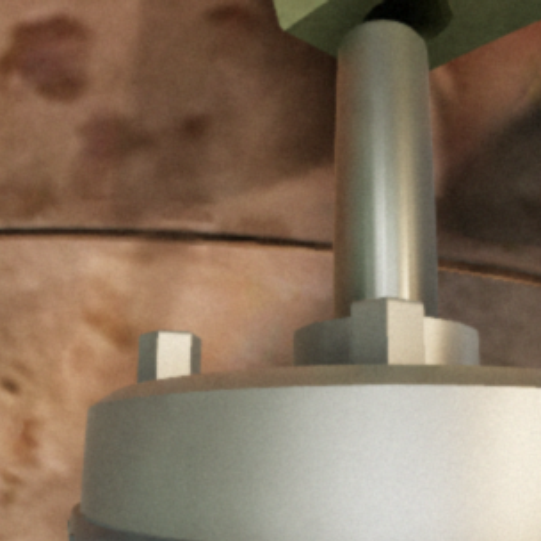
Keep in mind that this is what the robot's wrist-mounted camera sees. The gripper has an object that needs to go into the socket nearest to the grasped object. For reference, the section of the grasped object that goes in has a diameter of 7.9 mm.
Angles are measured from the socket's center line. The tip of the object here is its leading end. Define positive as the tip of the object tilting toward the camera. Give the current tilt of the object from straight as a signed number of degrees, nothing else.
-8
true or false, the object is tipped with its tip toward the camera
false
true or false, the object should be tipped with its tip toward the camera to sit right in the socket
true
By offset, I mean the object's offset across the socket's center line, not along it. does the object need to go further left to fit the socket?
no
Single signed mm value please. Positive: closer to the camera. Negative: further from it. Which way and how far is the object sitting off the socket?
1.3
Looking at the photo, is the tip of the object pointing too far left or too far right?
It's pointing too far right.
